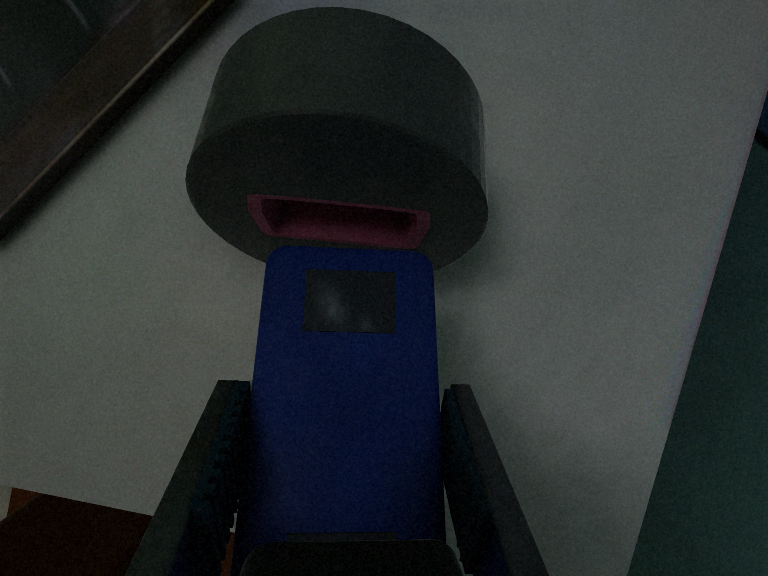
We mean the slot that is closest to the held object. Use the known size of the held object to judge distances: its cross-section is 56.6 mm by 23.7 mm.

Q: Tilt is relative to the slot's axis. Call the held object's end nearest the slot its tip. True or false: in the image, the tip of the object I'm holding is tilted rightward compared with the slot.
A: False
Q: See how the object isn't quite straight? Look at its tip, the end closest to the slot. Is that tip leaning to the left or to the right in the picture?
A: Left
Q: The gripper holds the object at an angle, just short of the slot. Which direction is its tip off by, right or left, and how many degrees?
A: Left, 4 degrees
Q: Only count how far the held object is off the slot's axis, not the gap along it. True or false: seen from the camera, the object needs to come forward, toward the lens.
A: False
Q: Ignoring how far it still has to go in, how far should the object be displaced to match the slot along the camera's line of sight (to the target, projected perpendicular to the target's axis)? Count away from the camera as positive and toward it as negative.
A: +5.1 mm
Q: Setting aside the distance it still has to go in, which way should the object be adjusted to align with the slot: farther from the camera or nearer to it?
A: Farther
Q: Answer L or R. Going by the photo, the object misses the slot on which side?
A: R
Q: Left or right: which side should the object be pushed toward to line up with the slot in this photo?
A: left
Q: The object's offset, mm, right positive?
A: 5.5 mm
